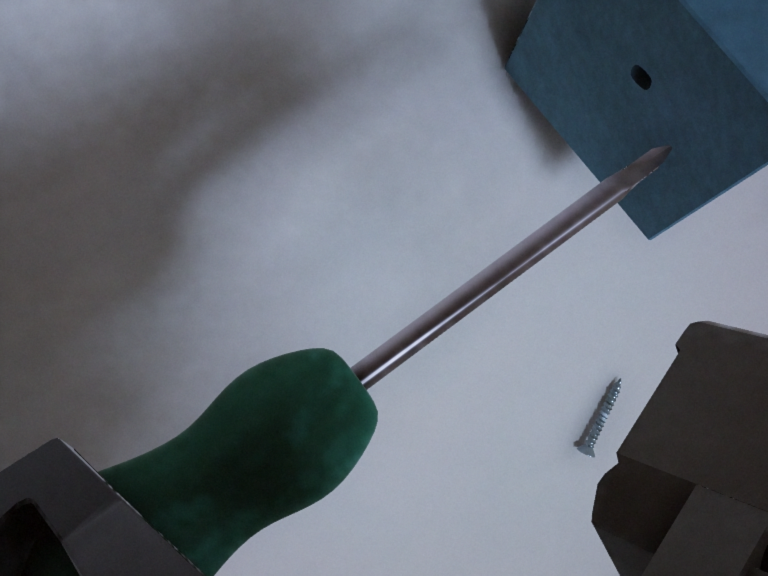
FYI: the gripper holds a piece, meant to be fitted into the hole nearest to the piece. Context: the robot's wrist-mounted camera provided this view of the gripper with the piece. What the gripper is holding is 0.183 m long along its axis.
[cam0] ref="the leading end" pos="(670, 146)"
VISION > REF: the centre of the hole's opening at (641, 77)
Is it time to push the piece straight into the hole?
No. Swing the piece's back end 2° toward the viewer, pivoting on its leading end. Shift the piece 14.5 mm toward the top of the picture and 10.2 mm away from the viewer. Then slide it straight in.
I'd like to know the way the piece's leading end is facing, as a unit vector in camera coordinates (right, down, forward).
[0.80, -0.58, 0.14]
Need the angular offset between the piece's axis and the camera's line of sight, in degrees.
63
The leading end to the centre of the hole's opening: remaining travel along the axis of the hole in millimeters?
10.2 mm
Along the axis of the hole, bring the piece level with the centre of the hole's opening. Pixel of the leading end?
(708, 116)
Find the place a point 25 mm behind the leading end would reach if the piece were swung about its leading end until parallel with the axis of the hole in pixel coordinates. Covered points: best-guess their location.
(573, 223)
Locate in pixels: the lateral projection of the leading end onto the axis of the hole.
(604, 105)
